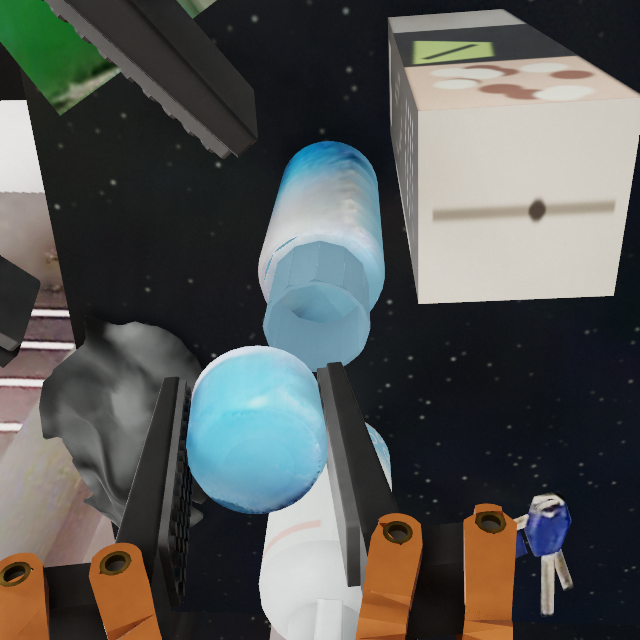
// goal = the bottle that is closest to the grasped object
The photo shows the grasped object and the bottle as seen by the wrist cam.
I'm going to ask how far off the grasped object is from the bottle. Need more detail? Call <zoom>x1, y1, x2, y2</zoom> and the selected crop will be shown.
<zoom>70, 170, 460, 560</zoom>
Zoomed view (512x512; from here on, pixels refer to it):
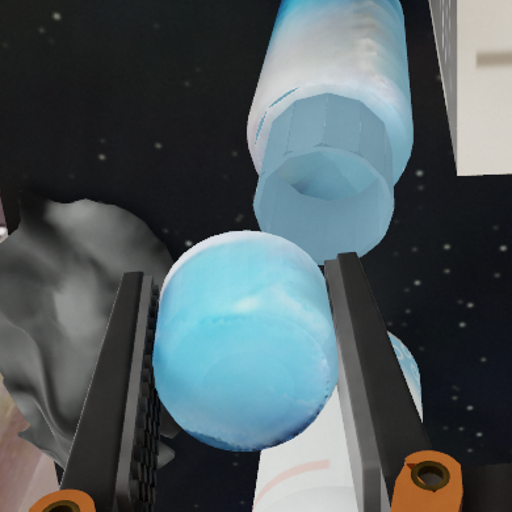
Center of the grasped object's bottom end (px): (245, 306)
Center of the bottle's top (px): (322, 207)
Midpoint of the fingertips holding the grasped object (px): (244, 302)
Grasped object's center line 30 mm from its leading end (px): (247, 384)
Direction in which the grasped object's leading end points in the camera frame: [-0.10, -0.40, 0.91]
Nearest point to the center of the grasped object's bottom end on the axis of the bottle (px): (319, 245)
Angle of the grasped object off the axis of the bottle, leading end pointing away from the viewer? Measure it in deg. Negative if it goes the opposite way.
8
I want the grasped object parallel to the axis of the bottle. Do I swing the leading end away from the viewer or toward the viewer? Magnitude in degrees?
Toward, 8°
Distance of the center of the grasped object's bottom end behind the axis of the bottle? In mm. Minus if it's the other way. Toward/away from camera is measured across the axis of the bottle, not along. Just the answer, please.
19.7
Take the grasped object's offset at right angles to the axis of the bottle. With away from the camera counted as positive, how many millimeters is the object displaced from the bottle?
19.7 mm
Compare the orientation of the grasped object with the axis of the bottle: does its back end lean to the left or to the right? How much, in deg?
Right, 7°
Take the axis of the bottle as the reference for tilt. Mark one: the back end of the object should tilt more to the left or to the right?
left
